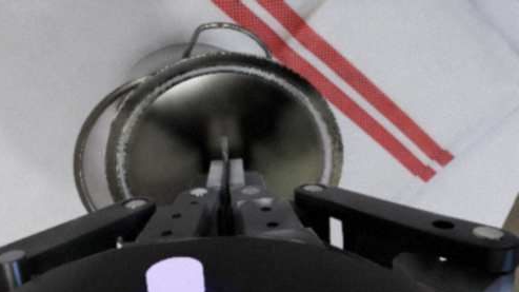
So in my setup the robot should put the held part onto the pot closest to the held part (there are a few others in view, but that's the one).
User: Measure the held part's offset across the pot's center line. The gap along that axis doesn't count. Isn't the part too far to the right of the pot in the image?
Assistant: Yes

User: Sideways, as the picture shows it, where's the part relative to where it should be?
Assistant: Too far right

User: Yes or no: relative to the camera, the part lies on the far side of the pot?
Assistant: No

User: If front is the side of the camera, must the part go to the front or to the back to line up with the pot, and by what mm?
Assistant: To the back, 6.9 mm.
